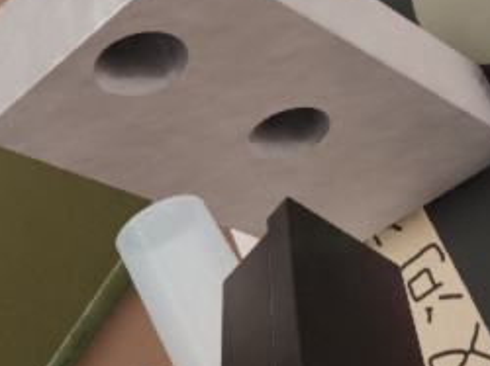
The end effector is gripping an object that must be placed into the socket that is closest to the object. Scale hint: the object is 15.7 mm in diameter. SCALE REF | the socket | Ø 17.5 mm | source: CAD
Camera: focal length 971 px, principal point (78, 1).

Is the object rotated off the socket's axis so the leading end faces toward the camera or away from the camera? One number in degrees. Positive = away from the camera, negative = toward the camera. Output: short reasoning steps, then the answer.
Leading end at (160, 225)
10 mm back along its center line: (189, 280)
If it were straight, that would be at (175, 283)
The difference has a component of 1.6 px away from the camera
At about 3.01 px/mm, that's 1.6 / 3.01 = 0.5 mm
Its rear end leans asin(0.5 / 10) = 3° that way, so its leading end points toward the camera
=> -3
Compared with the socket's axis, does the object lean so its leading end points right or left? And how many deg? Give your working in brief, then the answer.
Leading end at (160, 225)
10 mm back along its center line: (189, 280)
If it were straight, that would be at (175, 283)
The difference has a component of 14.2 px right
At about 6.66 px/mm, that's 14.2 / 6.66 = 2.1 mm
Its rear end leans asin(2.1 / 10) = 12° that way, so its leading end points left
=> 12° left
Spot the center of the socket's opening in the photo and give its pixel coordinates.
(140, 64)
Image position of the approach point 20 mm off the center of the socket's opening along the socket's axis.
(167, 156)
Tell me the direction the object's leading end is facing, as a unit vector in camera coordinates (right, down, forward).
[-0.39, -0.68, 0.63]
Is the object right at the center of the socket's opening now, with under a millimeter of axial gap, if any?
no
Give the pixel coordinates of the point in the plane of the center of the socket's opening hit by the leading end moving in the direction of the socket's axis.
(119, 71)
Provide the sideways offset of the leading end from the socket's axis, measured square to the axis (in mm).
4.0
